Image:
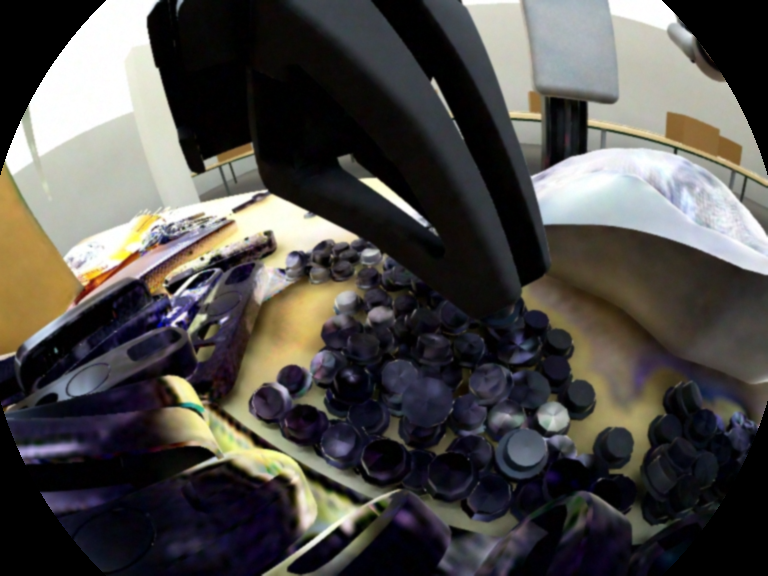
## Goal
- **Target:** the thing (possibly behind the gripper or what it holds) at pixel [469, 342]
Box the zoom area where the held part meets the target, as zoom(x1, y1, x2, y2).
zoom(370, 240, 570, 440)
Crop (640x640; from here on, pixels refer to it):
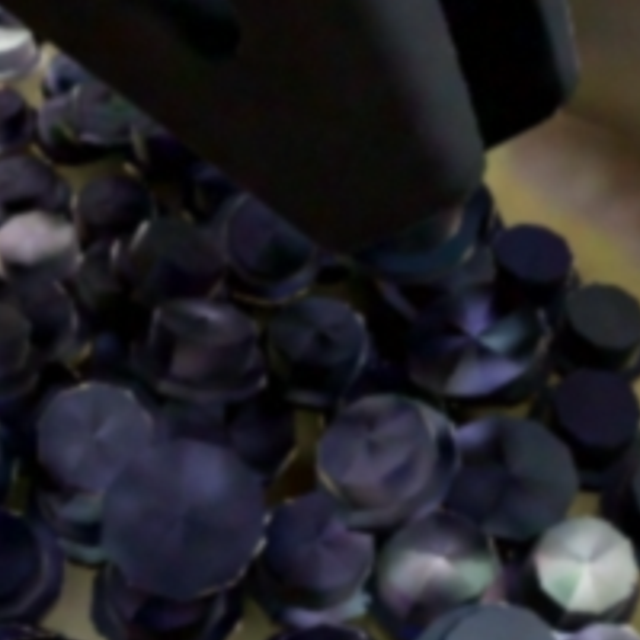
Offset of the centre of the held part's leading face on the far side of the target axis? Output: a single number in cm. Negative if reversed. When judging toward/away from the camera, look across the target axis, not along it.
-0.77
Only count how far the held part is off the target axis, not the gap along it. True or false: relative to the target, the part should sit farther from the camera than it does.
True
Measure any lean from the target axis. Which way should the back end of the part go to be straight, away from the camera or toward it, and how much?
Away from the camera, 4 degrees.
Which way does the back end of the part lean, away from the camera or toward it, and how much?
Toward the camera, 4 degrees.
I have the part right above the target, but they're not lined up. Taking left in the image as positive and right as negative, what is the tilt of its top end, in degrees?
-6°
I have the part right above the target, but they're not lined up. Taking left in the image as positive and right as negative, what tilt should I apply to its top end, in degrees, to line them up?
6°
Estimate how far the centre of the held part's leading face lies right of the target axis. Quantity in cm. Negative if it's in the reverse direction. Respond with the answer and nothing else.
0.54
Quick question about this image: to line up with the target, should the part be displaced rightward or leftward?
It should be displaced leftward.
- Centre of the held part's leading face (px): (392, 215)
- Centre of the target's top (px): (318, 328)
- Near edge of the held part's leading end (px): (387, 283)
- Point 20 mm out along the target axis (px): (329, 166)
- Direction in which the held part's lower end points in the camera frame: [0.08, 0.74, 0.67]
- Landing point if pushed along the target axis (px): (365, 396)
